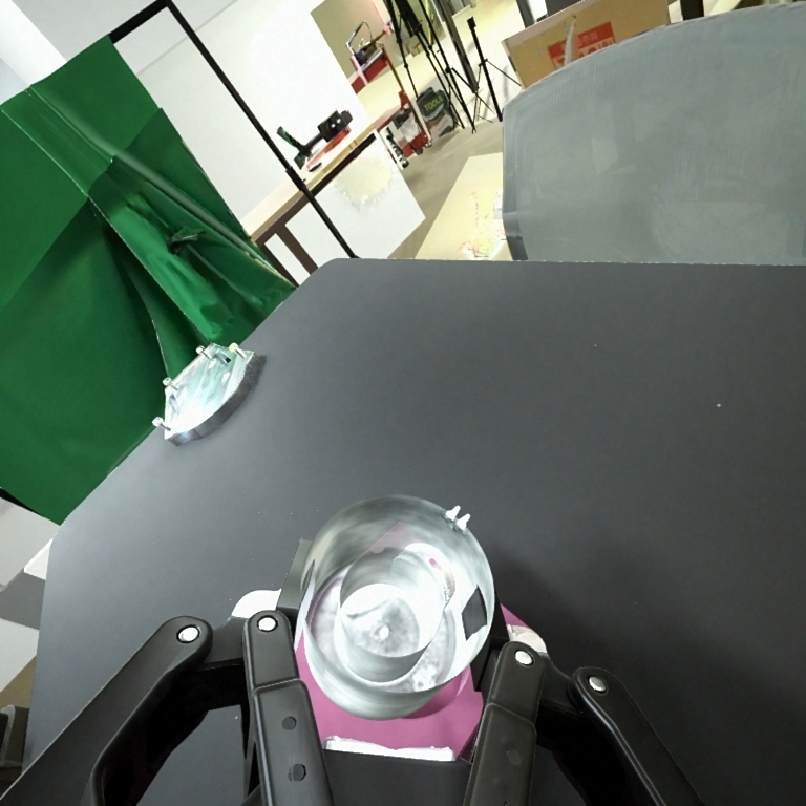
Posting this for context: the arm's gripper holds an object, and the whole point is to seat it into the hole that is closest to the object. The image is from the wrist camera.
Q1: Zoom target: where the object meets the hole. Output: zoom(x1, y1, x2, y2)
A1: zoom(210, 466, 550, 806)
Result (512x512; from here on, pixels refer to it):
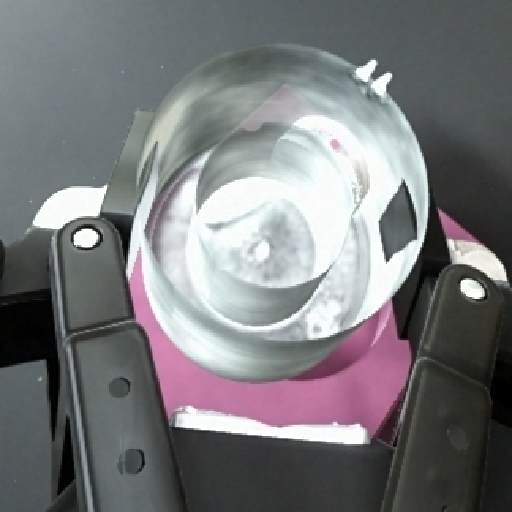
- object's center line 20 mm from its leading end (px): [267, 219]
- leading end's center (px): [257, 246]

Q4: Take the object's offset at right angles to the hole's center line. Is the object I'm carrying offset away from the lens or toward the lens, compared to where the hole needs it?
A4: It's offset toward the lens.

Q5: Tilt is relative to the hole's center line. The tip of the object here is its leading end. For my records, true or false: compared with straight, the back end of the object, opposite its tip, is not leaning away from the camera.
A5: True

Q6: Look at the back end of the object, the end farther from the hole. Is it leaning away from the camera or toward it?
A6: Toward it
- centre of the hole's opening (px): [295, 259]
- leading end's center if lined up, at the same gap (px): [307, 221]

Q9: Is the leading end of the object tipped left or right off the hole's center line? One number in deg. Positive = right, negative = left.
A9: -3
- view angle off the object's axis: 18°
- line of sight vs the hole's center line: 24°
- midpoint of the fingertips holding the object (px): [272, 145]
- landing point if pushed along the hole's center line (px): [248, 284]
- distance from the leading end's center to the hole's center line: 15.1 mm
